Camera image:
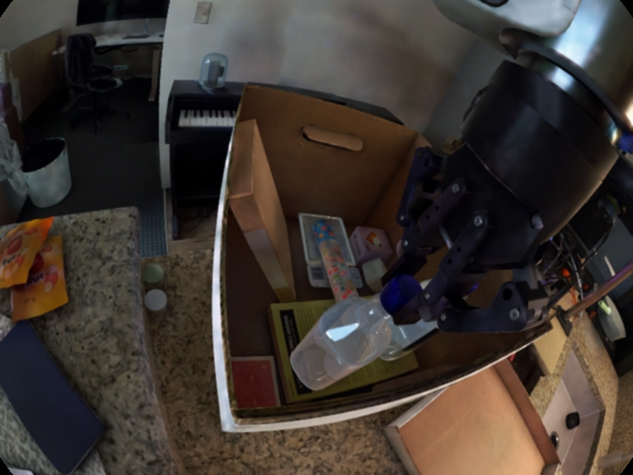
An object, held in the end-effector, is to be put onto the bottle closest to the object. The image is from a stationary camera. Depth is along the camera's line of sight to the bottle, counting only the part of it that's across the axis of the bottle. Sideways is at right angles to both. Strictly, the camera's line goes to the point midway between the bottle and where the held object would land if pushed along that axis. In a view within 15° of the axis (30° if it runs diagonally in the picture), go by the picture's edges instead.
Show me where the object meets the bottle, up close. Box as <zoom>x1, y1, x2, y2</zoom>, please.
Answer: <zoom>330, 260, 430, 360</zoom>
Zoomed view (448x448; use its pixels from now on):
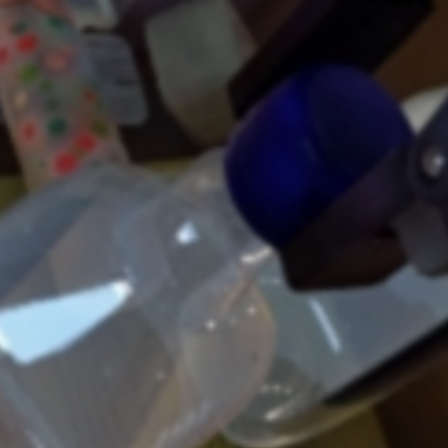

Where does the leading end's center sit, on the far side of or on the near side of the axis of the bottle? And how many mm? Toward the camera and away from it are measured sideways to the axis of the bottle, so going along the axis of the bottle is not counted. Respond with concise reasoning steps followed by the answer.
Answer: Leading end at (284, 191), bottle at (245, 201)
Gap along the axis ≈ 4.1 mm
Pushed straight on, it lands at (272, 202)
Its miss has a component of 19.4 px to the far side
Scale that way ≈ 4.11 px/mm
Offset = 19.4 / 4.11 = 4.7 mm
Answer: far side, 4.7 mm

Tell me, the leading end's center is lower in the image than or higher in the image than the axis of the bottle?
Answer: lower
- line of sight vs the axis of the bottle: 43°
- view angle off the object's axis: 52°
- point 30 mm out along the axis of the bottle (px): (337, 111)
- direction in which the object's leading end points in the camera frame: [-0.44, 0.63, 0.64]
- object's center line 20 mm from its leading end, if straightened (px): (346, 133)
